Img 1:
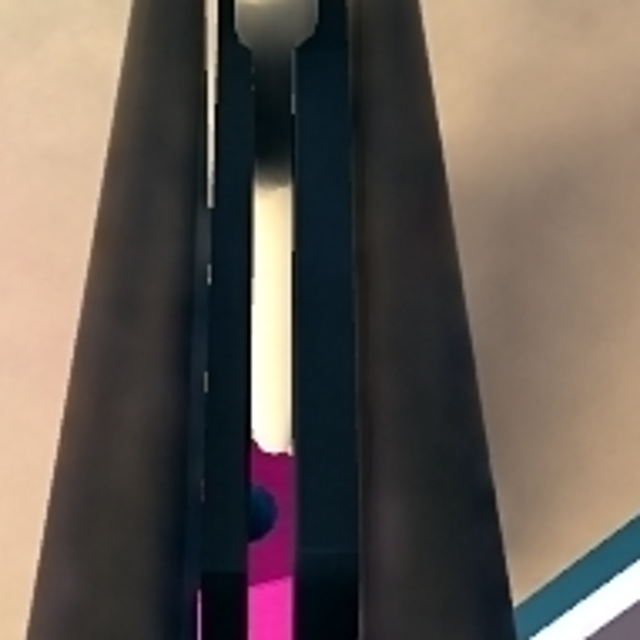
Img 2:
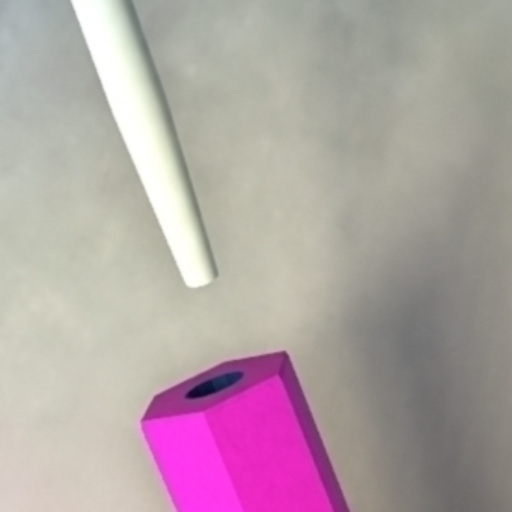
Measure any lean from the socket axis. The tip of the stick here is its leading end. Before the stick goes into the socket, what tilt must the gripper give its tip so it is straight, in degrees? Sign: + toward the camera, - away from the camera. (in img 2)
+15°

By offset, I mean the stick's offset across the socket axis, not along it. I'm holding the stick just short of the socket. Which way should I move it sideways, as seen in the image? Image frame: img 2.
Left.

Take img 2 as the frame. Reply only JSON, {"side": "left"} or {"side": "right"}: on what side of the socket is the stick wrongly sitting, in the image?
{"side": "right"}

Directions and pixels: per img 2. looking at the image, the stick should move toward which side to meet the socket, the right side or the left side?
the left side

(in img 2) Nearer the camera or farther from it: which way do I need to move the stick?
Nearer the camera.

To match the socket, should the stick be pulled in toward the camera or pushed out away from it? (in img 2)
Pulled in

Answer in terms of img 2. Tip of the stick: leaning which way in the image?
Left

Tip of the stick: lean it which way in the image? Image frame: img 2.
Right
